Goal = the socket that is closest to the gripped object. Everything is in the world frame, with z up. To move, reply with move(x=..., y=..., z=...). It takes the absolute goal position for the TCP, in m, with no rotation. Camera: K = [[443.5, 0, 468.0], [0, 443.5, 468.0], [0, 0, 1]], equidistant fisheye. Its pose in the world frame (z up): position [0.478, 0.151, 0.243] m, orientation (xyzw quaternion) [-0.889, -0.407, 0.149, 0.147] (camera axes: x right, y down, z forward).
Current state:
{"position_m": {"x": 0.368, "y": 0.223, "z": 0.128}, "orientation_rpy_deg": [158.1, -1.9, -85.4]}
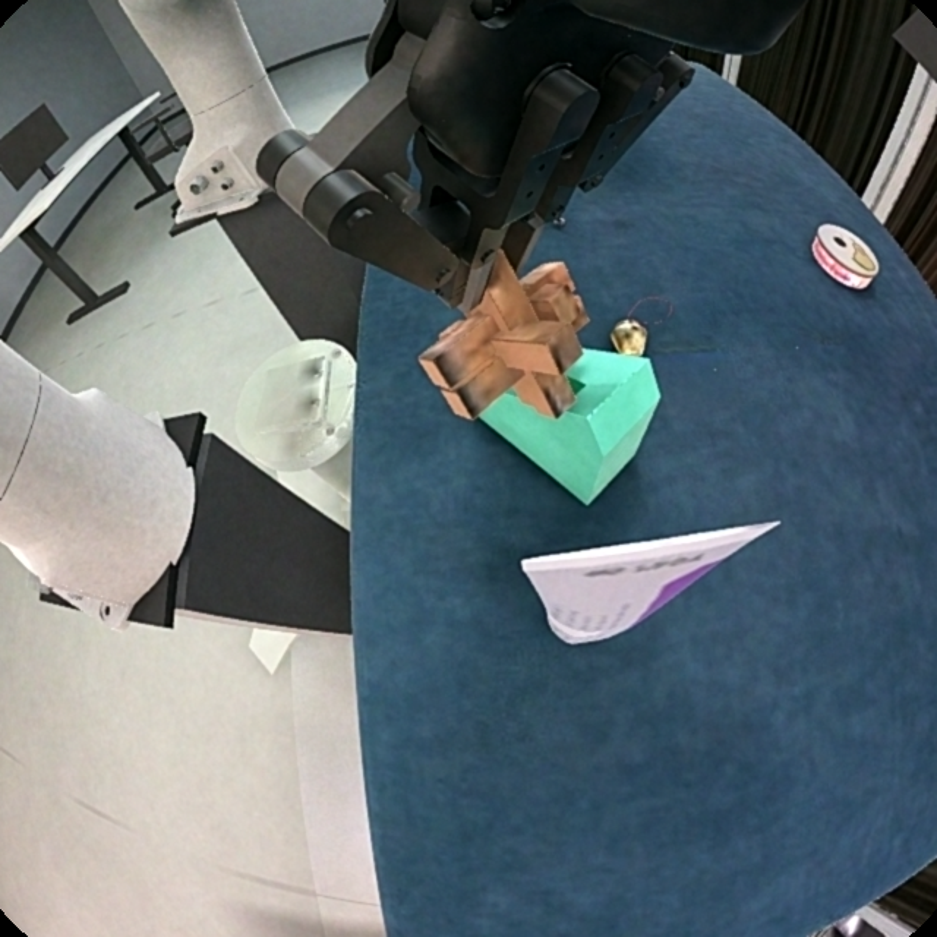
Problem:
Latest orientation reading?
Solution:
[158.1, -1.9, -85.4]
